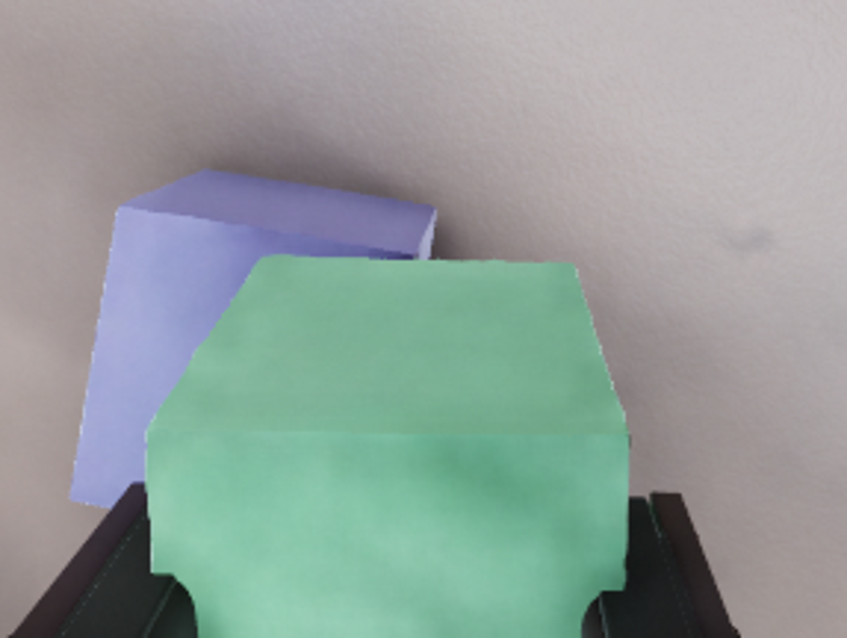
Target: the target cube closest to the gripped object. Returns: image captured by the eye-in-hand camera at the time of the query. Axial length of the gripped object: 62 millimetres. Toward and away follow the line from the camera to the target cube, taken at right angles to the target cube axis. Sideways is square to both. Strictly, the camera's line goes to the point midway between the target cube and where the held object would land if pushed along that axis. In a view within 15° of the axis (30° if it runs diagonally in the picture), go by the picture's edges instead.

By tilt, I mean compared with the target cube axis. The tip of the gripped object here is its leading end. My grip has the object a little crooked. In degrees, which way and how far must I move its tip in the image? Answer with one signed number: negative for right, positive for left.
-5°
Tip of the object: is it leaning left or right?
Left.
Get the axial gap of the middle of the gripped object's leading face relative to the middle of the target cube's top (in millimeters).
6.7 mm
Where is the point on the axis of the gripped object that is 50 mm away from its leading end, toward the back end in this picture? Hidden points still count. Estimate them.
(396, 588)
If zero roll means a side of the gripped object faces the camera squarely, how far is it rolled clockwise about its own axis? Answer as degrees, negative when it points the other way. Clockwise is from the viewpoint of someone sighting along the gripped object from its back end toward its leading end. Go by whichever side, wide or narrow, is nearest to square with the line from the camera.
-6
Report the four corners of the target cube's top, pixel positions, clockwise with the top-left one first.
(114, 200), (418, 253), (366, 558), (65, 504)
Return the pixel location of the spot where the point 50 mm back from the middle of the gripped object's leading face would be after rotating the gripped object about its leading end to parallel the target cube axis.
(388, 535)
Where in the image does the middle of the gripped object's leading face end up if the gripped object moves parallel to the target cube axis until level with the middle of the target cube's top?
(420, 393)
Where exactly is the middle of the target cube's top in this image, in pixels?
(241, 379)
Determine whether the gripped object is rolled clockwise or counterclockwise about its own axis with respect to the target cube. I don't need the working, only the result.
Counterclockwise
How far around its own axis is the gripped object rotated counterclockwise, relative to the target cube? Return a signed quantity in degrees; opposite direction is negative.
9
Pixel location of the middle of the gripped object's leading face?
(417, 406)
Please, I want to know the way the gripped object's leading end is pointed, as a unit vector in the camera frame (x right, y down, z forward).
[0.00, -0.18, 0.98]
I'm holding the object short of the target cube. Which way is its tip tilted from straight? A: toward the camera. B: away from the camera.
A
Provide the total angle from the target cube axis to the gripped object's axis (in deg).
9°
